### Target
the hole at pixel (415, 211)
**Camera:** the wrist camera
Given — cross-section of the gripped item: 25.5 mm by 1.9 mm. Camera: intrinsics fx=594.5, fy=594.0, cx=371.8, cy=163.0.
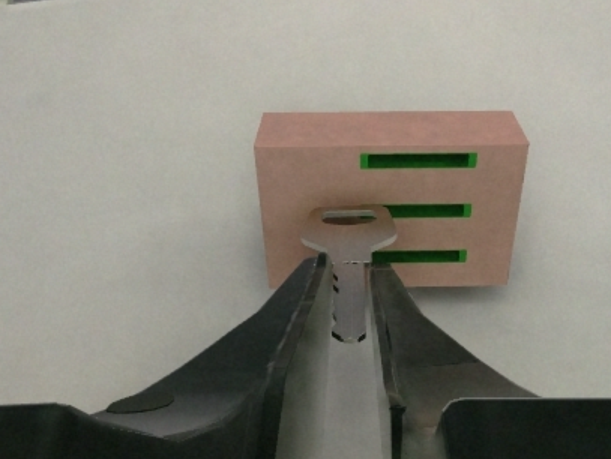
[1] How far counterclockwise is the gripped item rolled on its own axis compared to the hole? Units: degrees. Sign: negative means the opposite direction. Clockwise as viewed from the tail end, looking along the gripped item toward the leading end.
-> 1
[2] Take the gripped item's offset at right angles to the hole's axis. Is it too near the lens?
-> Yes
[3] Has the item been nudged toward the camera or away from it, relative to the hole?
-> Toward it
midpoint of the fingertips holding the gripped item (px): (347, 256)
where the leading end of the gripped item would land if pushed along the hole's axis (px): (349, 202)
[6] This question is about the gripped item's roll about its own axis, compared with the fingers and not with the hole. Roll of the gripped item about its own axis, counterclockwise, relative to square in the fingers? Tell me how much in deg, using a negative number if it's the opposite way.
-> -1
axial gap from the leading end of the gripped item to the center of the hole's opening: 0.29 cm
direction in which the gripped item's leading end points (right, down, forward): [-0.03, -0.48, 0.88]
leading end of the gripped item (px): (349, 208)
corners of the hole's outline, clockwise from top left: (367, 205), (464, 204), (463, 216), (367, 217)
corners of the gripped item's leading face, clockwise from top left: (312, 206), (386, 204), (386, 209), (312, 212)
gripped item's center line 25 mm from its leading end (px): (348, 264)
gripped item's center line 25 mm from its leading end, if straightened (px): (348, 266)
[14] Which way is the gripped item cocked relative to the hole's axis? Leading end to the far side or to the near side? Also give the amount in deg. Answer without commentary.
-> 1° to the far side
